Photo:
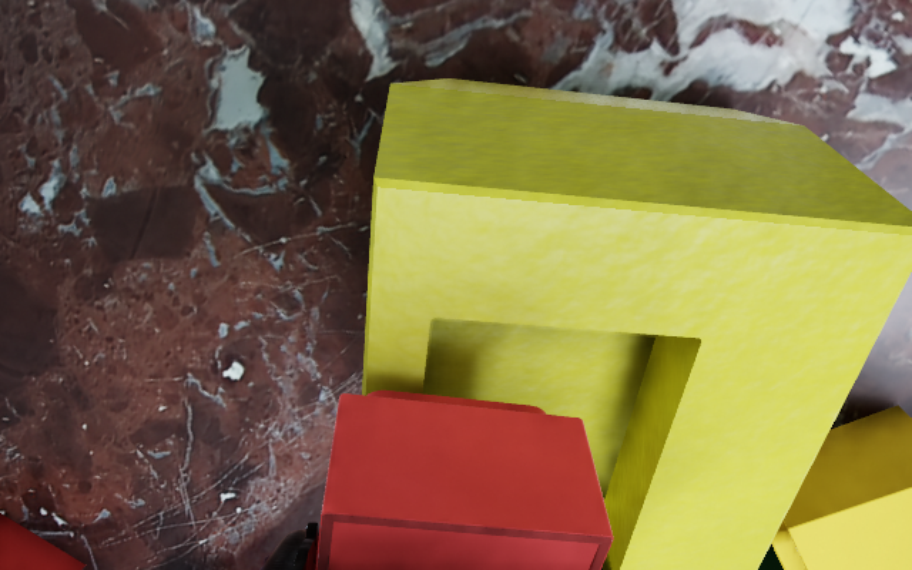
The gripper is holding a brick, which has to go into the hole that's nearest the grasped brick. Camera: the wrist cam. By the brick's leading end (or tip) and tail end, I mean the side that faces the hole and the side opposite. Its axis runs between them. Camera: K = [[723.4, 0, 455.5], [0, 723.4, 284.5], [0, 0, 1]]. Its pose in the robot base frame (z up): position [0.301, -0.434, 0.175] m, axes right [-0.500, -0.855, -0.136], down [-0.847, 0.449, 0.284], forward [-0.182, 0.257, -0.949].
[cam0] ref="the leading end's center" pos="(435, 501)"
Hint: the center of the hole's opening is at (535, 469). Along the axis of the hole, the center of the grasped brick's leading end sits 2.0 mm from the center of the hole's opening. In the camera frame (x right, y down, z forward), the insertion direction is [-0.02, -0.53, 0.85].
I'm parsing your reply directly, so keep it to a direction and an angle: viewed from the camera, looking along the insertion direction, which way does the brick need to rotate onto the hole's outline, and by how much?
counterclockwise 3°

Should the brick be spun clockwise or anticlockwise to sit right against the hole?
anticlockwise

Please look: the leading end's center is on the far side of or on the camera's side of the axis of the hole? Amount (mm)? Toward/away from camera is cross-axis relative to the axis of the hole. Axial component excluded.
Far side, 3.1 mm

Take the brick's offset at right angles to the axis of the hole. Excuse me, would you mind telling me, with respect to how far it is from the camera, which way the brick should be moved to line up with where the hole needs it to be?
Nearer the camera

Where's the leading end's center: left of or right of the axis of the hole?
Left

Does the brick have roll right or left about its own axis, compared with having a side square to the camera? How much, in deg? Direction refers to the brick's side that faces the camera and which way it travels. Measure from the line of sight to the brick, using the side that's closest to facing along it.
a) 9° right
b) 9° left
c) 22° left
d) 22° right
a

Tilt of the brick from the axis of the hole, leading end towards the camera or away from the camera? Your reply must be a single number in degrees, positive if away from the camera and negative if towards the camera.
-1

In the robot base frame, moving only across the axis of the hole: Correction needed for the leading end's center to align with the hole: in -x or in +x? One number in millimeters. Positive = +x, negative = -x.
-4.0

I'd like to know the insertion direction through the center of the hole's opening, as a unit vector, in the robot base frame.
[0.31, 0.00, -0.95]

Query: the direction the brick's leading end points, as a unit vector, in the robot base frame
[0.32, 0.00, -0.95]

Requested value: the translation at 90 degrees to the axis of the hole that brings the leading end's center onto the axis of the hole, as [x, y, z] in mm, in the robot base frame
[-4.0, -15.2, -1.3]
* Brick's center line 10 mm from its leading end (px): (436, 557)
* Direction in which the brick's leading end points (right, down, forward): [-0.03, -0.54, 0.84]
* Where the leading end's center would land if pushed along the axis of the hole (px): (435, 491)
